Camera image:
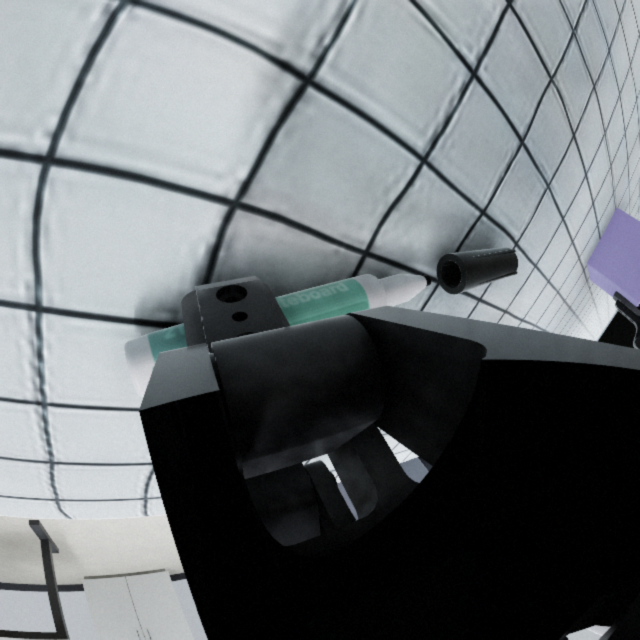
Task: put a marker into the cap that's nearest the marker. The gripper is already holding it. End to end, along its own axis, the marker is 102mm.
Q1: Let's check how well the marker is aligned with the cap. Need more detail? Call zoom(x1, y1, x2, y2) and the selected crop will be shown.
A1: zoom(340, 210, 490, 360)
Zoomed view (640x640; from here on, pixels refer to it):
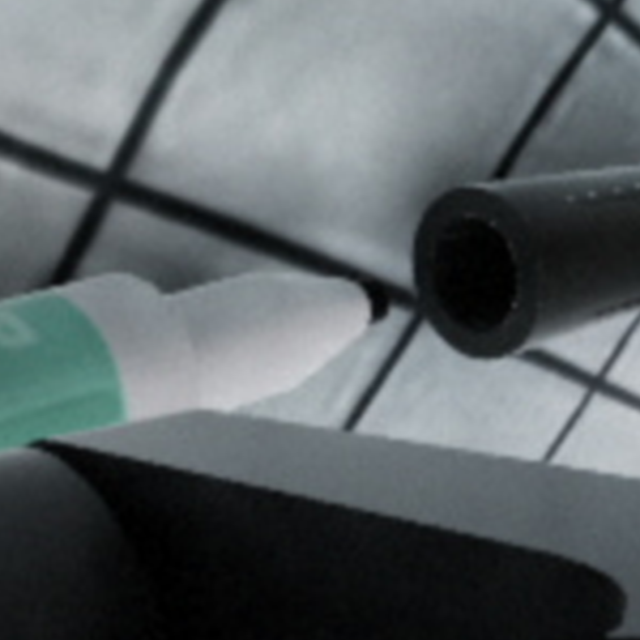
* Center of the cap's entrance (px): (473, 274)
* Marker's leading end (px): (374, 300)
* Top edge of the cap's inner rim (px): (459, 218)
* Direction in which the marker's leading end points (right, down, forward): [0.85, -0.27, 0.45]
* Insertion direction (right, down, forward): [0.88, -0.23, 0.40]
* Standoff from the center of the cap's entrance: 0.9 cm
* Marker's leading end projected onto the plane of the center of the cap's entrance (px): (442, 284)
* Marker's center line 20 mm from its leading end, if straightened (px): (197, 341)
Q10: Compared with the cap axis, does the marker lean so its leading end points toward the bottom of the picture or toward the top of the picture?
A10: Up
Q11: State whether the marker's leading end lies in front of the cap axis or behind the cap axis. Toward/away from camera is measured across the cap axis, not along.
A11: Behind
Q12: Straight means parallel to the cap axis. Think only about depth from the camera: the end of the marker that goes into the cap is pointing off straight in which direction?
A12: Away from the camera
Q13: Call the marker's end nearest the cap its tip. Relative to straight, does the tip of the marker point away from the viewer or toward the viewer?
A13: away
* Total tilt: 4°
